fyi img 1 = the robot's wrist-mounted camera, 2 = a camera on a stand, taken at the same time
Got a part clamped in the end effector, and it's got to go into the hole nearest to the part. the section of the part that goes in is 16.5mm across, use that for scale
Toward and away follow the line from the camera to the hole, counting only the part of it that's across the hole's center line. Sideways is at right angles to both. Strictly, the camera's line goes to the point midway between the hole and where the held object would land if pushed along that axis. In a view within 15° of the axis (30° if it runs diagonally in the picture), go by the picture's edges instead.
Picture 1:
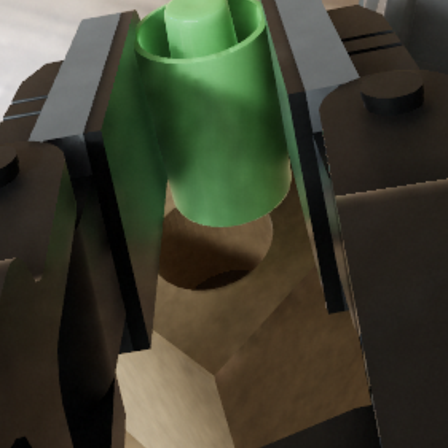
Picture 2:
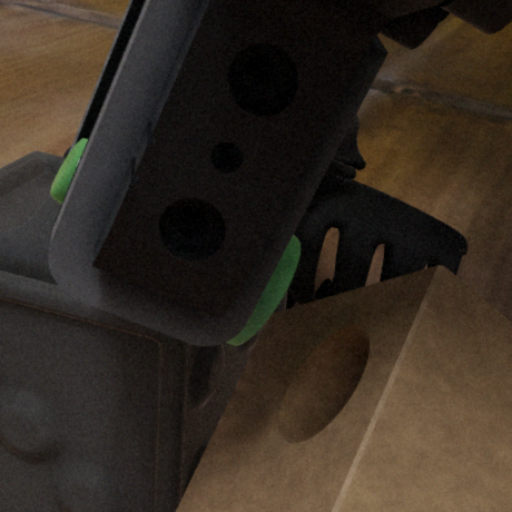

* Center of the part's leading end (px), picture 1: [232, 185]
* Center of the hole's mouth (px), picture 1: [211, 237]
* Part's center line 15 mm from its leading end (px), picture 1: [212, 87]
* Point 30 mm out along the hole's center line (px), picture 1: [163, 64]
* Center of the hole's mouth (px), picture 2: [322, 383]
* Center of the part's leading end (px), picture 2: [264, 291]
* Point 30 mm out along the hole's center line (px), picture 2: [122, 245]
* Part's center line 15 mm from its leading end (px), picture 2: [158, 224]
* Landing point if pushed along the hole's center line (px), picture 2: [336, 343]
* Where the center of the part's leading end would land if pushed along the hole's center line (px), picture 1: [248, 251]
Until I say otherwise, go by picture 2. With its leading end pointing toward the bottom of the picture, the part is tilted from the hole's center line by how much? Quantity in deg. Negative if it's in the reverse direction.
-3
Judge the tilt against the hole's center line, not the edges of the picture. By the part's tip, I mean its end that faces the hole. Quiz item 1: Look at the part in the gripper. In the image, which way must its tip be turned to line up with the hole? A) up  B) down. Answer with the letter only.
B
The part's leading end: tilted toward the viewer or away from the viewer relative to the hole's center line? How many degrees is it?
3 deg toward
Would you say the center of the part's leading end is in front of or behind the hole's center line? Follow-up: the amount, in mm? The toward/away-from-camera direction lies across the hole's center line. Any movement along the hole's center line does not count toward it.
4 mm behind
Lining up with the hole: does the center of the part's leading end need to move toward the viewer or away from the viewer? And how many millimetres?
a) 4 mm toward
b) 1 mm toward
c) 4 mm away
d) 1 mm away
a
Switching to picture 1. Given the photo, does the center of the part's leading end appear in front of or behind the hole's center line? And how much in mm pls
4 mm in front
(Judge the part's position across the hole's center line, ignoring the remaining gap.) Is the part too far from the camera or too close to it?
Too close to the camera, by 4 mm.
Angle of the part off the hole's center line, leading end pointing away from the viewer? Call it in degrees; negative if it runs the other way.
-4
